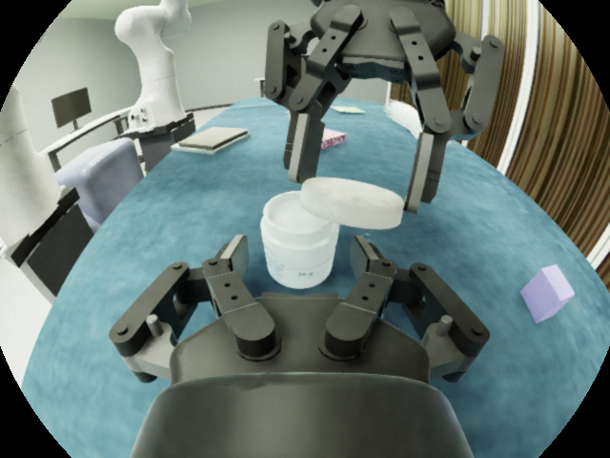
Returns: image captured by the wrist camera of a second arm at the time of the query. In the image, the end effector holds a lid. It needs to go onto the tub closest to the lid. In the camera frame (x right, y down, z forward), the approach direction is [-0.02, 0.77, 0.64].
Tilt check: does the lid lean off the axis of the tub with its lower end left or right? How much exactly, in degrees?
4° left

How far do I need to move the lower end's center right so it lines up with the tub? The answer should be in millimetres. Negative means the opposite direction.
-28.4

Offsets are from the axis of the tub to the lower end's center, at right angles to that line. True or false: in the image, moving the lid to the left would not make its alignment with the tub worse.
True

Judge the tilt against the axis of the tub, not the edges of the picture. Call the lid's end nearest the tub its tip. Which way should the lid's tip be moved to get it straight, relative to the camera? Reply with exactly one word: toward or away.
away

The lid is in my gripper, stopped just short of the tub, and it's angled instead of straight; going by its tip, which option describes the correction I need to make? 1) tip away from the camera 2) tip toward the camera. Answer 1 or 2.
1

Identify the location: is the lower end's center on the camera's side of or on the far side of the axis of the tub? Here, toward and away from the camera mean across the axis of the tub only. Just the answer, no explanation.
camera's side

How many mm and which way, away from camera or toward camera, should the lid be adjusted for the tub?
8.9 mm away from the camera.

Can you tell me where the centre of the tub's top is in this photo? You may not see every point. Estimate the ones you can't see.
(300, 209)

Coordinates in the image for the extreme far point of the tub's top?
(304, 190)

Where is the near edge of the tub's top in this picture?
(294, 233)

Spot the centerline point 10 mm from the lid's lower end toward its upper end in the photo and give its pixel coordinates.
(353, 191)

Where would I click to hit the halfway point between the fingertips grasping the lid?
(354, 188)

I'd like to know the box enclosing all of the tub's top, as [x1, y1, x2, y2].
[263, 190, 336, 233]

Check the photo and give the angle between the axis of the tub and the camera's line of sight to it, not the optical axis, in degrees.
55

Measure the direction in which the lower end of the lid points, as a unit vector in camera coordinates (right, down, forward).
[-0.12, 0.92, 0.37]

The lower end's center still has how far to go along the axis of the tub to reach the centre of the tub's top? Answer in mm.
9.2 mm

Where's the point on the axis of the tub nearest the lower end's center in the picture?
(300, 196)

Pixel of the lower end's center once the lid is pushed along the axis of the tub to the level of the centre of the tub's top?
(348, 222)
